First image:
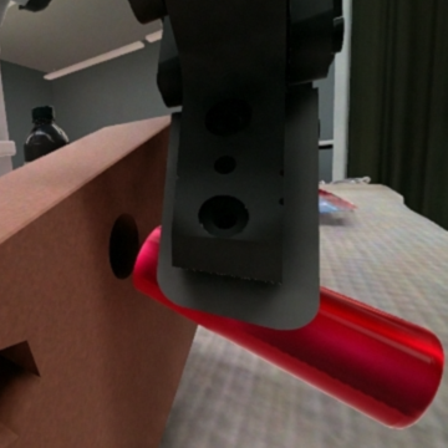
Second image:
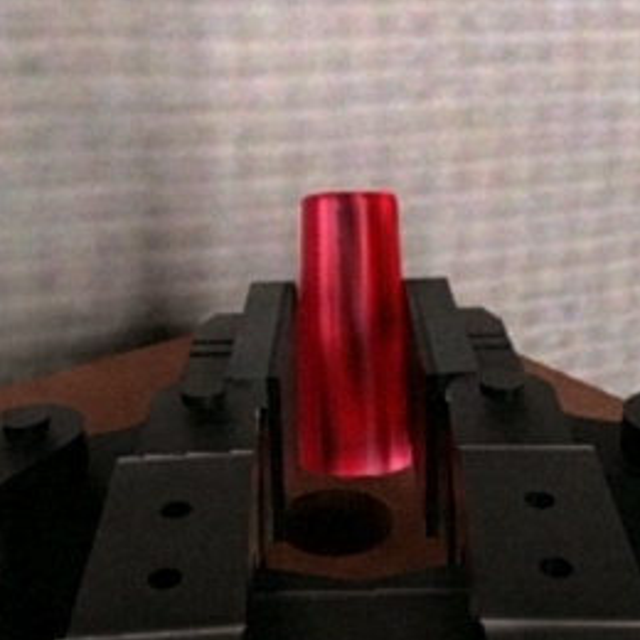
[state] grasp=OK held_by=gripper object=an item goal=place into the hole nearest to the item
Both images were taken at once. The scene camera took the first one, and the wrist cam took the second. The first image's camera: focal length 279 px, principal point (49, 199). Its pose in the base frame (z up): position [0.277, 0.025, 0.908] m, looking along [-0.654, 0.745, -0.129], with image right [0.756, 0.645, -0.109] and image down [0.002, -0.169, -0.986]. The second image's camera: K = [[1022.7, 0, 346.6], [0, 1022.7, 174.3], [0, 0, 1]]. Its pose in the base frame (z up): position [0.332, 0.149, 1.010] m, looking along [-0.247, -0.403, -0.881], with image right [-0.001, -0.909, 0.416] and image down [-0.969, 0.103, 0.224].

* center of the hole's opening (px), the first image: (125, 245)
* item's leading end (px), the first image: (151, 257)
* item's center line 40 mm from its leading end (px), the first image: (403, 376)
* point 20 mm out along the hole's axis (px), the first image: (208, 255)
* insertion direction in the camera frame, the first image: [-0.76, 0.00, 0.65]
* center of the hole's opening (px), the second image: (335, 520)
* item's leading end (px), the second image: (355, 462)
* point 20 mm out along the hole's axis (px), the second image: (334, 401)
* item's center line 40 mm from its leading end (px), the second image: (348, 201)
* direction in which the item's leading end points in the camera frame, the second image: [0.03, 1.00, -0.06]
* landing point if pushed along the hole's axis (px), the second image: (355, 512)
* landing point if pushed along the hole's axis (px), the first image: (119, 252)

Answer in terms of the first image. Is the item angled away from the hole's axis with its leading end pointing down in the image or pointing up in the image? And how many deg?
up, 18 degrees

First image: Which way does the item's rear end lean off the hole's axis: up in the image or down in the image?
down

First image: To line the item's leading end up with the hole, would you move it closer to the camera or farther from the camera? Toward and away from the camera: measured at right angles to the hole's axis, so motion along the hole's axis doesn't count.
farther

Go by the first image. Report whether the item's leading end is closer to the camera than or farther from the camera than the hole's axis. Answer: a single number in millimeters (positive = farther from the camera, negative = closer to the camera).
-3.2
